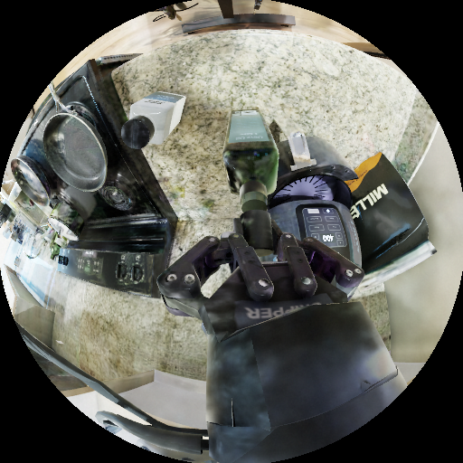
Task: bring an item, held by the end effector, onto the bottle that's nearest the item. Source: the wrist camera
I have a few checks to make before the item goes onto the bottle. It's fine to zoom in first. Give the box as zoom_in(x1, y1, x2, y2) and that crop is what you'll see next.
zoom_in(200, 170, 300, 270)
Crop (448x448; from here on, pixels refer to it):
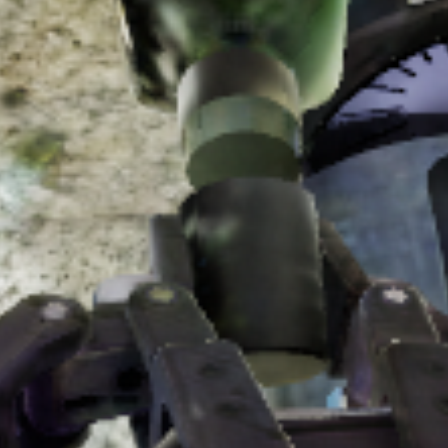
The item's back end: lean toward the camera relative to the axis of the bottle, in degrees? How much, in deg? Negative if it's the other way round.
-11
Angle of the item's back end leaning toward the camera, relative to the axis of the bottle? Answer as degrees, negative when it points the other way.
-11
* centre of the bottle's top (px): (243, 171)
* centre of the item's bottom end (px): (246, 210)
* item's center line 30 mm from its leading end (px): (255, 338)
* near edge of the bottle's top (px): (240, 130)
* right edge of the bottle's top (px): (301, 167)
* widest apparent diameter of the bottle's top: 116 px
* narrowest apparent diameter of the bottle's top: 76 px
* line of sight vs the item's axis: 63°
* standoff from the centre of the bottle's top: 13.3 mm
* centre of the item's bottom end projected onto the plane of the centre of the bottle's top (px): (243, 166)
